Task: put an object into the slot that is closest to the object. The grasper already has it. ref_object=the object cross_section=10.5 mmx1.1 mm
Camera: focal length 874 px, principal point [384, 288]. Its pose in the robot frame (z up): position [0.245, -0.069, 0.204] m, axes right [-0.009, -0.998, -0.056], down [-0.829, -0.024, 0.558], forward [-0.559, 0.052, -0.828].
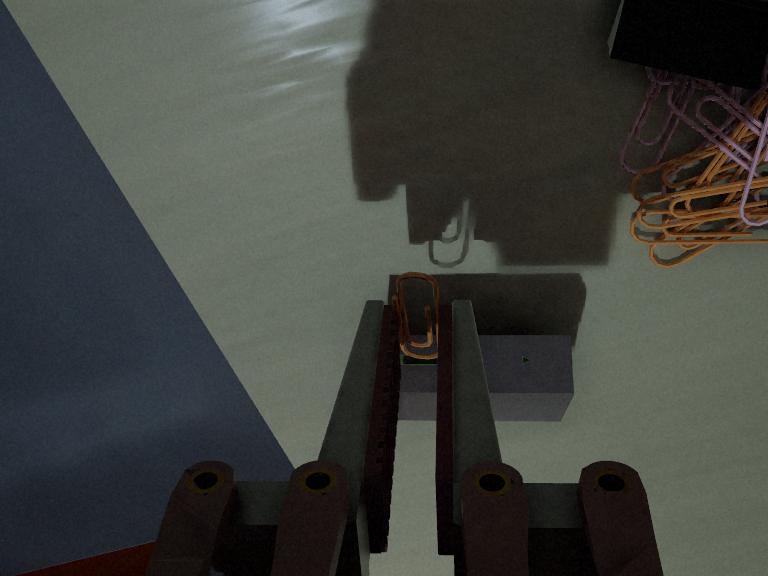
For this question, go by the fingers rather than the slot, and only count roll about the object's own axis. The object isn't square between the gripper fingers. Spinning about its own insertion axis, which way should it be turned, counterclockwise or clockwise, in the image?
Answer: counterclockwise
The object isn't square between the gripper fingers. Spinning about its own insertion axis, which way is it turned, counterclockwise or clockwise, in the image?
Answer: clockwise
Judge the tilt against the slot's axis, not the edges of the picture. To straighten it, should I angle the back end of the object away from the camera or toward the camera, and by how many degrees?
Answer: Toward the camera, 4 degrees
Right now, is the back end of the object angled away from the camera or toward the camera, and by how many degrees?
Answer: Away from the camera, 4 degrees
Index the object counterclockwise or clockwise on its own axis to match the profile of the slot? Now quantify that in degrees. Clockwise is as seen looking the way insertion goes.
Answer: 6 degrees counterclockwise
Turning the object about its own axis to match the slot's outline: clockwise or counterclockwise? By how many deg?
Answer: 6 degrees counterclockwise
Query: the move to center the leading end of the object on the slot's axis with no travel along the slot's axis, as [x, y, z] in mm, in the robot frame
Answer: [0.5, -0.4, -0.7]
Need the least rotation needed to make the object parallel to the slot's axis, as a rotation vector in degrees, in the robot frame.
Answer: [0, -4, 0]
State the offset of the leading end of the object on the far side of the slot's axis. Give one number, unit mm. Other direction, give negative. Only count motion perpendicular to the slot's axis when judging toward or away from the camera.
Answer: -1
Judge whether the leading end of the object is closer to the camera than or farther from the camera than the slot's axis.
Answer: closer
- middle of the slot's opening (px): [424, 359]
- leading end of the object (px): [422, 357]
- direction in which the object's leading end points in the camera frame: [0.08, 0.43, 0.90]
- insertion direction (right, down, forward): [0.08, 0.36, 0.93]
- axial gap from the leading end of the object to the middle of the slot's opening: 5 mm
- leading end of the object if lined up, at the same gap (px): [424, 353]
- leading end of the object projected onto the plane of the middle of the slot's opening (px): [423, 363]
